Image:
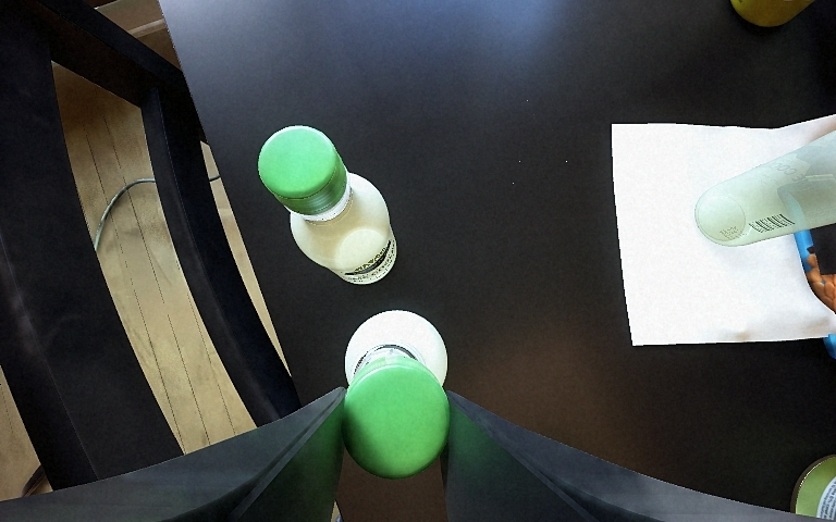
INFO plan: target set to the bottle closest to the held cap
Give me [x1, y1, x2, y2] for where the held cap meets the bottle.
[300, 290, 470, 460]
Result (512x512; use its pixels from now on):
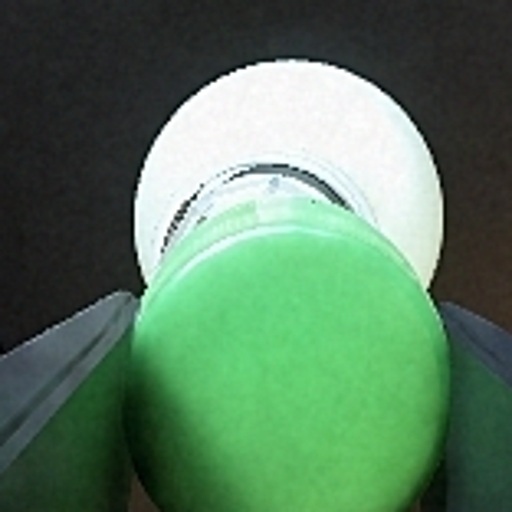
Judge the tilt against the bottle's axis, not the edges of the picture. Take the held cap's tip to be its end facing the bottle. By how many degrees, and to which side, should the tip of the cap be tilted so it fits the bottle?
5° to the right
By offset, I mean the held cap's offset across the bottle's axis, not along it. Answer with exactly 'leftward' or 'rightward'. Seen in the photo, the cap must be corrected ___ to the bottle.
leftward
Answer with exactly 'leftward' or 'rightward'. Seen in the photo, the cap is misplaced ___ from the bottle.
rightward
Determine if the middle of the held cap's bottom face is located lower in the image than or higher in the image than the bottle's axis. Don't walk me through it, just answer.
lower
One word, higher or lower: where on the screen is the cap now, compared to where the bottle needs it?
lower
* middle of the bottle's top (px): (254, 290)
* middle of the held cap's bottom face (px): (283, 345)
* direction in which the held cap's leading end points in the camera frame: [-0.09, 0.15, 0.99]
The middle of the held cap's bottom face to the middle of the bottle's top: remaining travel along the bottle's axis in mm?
Can't tell exactly when looking along the axis: roughly 2 to 15 mm. A side view would settle it.
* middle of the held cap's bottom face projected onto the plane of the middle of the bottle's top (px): (289, 320)
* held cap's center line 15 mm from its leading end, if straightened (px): (272, 387)
